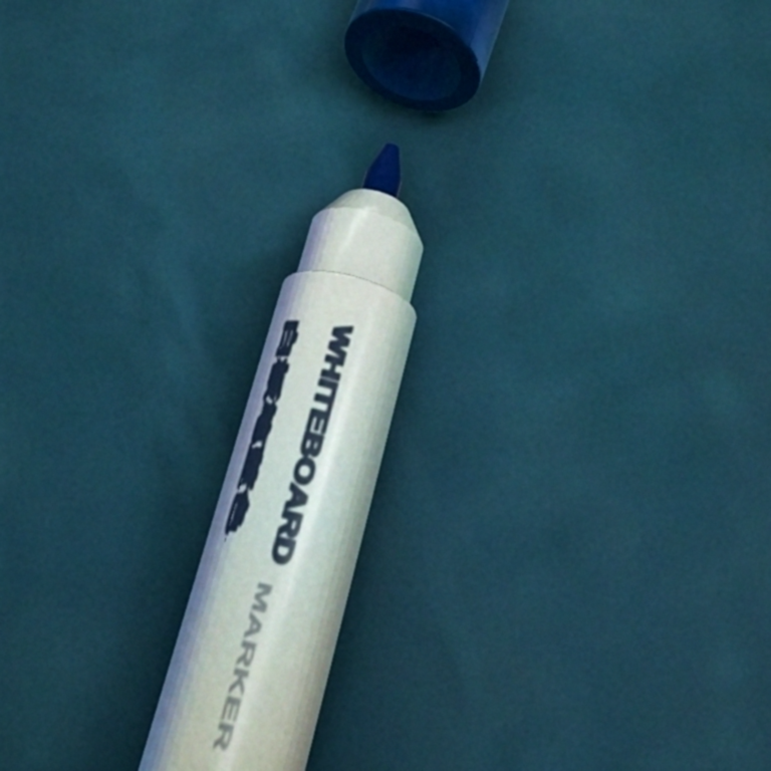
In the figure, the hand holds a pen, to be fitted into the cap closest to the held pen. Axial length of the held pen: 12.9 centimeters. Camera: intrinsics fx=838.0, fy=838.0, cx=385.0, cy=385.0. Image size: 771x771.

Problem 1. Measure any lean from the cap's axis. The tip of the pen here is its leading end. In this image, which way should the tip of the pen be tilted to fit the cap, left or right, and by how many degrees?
Right, 5 degrees
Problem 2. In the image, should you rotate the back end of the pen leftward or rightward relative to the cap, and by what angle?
Leftward, 5°
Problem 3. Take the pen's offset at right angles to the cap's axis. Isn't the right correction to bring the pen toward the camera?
No
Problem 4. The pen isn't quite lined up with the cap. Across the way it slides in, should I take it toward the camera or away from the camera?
away
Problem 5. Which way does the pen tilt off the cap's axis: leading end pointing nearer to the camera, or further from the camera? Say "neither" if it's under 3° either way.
neither
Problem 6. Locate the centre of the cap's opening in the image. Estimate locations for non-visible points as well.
(410, 65)
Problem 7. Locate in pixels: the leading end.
(391, 148)
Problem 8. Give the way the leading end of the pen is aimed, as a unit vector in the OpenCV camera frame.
[0.24, -0.93, 0.27]
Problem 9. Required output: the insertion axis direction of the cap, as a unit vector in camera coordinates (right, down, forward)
[0.31, -0.90, 0.30]
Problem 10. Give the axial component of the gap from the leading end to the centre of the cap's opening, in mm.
17
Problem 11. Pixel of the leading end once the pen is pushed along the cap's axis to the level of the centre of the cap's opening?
(433, 35)
